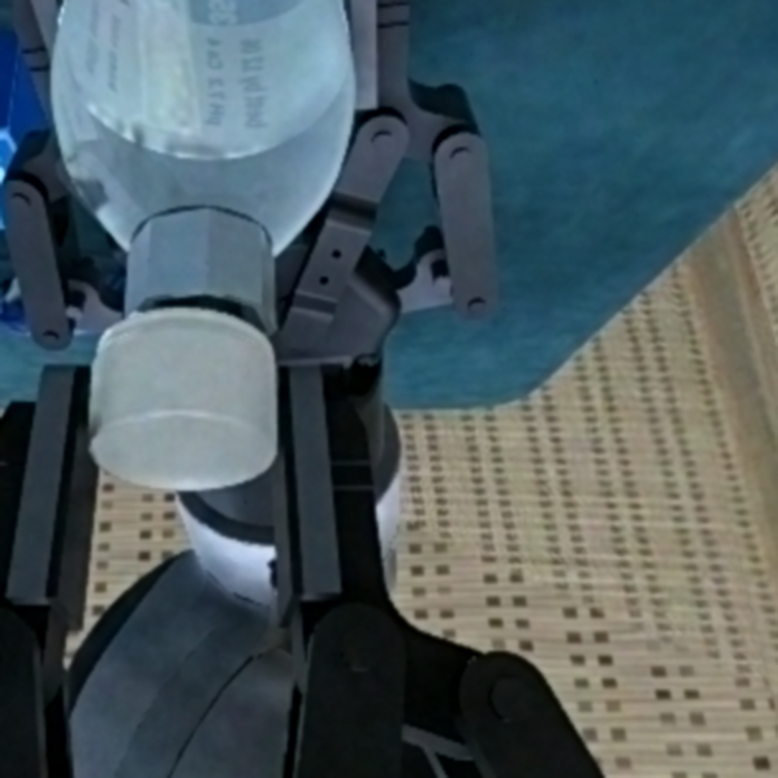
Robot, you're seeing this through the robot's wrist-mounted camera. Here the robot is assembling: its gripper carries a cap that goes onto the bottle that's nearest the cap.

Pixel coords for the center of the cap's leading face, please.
(186, 357)
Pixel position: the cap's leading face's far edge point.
(186, 398)
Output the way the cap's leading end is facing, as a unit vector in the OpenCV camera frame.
[-0.01, -0.87, 0.48]
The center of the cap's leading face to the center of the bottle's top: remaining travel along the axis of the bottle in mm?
3.8 mm
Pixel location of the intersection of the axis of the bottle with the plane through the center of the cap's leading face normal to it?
(200, 348)
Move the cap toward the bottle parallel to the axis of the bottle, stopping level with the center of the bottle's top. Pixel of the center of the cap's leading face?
(186, 337)
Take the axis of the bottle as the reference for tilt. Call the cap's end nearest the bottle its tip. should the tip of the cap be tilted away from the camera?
no
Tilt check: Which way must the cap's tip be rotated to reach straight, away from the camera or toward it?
The tip must be rotated 6° toward the camera.
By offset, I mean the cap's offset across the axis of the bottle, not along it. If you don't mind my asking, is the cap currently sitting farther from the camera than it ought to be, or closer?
farther
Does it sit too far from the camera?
Yes.
